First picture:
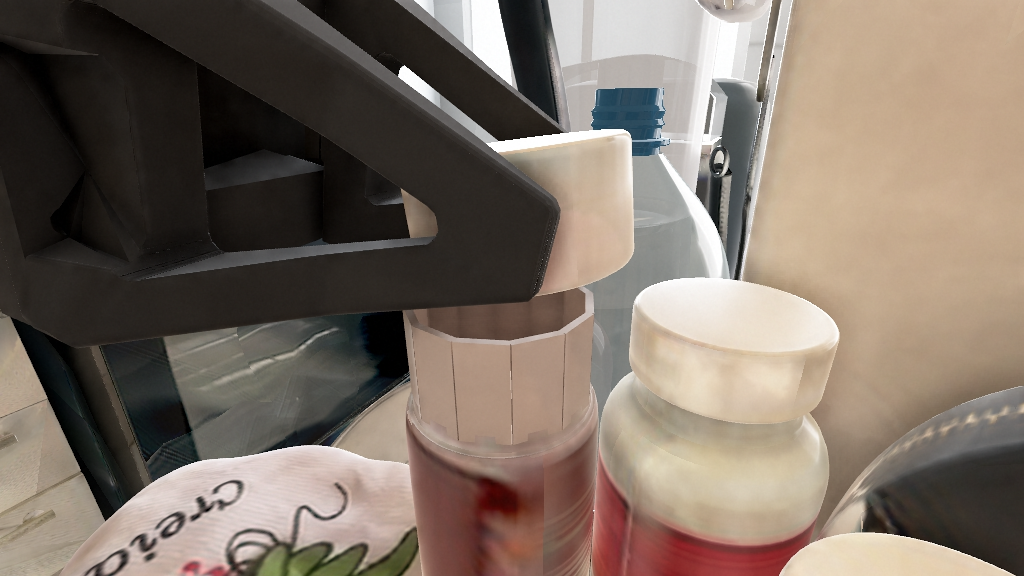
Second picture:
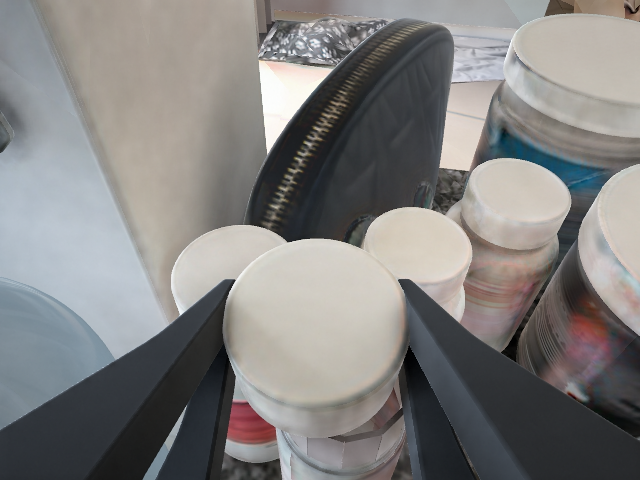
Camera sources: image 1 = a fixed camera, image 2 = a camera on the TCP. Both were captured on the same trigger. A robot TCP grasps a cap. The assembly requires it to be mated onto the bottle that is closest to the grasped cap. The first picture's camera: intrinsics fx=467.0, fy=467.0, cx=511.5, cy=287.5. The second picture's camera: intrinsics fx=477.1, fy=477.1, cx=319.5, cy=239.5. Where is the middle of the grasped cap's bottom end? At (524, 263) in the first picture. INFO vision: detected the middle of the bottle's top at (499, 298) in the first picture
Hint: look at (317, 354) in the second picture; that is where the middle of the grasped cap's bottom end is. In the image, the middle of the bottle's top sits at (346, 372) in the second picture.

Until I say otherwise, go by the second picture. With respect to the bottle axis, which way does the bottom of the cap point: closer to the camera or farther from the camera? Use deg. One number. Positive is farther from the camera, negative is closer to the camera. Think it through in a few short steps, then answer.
If it were straight, the cap would be seen about 29° from end-on
It's seen about 23° from end-on
Its top leans 29 - 23 = 6° closer to the camera, so its bottom points farther from the camera
Final answer: 6
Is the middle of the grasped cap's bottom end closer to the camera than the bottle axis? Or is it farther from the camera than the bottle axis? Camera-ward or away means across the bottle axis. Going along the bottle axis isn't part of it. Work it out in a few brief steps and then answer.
The second picture: bottom at (317, 354), bottle at (346, 372)
The first picture: bottom at (524, 263), bottle at (499, 298)
Let g be the gap along the axis, d the offset away from the second picture's camera, and s the offset to the right in the second picture
s ≈ -7.4 mm
In the second picture it looks 3.4 mm out along the axis: 0.46 g + 0.89 d + 0.06 s = 3.4
In the first picture it looks 6.5 mm out along the axis: 0.92 g - 0.17 d - 0.36 s = 6.5
Solving: g = 4.5 mm, d = 2.0 mm
Final answer: farther
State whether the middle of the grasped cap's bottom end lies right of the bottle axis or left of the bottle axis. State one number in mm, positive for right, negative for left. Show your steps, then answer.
Bottom at (317, 354), bottle at (346, 372)
Gap along the axis ≈ 4.6 mm
Pushed straight on, it lands at (316, 363)
Its miss has a component of 29.7 px left
Scale that way ≈ 3.99 px/mm
Offset = 29.7 / 3.99 = 7.4 mm
Final answer: -7.4
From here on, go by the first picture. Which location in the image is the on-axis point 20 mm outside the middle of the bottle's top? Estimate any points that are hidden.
(496, 186)
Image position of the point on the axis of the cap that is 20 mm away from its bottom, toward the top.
(512, 153)
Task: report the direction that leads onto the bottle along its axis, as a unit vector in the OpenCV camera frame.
[0.01, 0.93, 0.38]
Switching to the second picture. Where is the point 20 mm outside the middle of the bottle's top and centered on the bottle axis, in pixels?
(350, 329)
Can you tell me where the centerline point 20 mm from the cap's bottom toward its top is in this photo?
(316, 317)
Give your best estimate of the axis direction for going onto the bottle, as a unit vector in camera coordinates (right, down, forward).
[-0.01, 0.68, 0.74]
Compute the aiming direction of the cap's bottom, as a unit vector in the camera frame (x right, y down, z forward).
[0.00, 0.59, 0.81]
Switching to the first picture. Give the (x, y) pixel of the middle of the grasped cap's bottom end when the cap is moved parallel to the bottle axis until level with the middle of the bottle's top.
(525, 285)
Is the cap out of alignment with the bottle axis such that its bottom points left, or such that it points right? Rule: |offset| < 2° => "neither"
right
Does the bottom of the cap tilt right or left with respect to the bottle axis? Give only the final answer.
right
